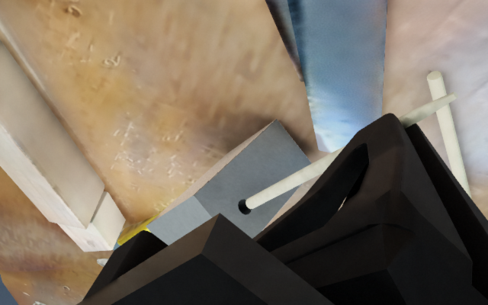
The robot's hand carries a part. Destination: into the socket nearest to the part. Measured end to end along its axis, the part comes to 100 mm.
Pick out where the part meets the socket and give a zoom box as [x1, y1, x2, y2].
[190, 150, 300, 260]
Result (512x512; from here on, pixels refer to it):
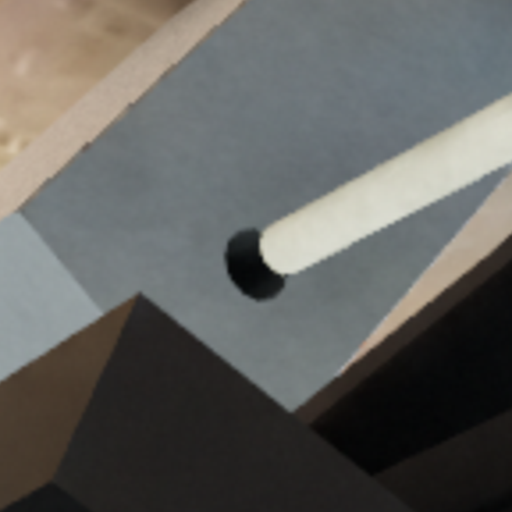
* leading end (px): (281, 249)
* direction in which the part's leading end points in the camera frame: [-0.56, 0.38, 0.74]
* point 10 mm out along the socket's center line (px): (316, 232)
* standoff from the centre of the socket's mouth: 12.8 mm
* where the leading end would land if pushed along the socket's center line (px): (204, 290)
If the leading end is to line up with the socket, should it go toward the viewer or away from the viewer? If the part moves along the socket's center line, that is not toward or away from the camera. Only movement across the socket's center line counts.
away
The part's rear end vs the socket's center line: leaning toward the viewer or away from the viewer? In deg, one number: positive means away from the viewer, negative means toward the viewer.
0
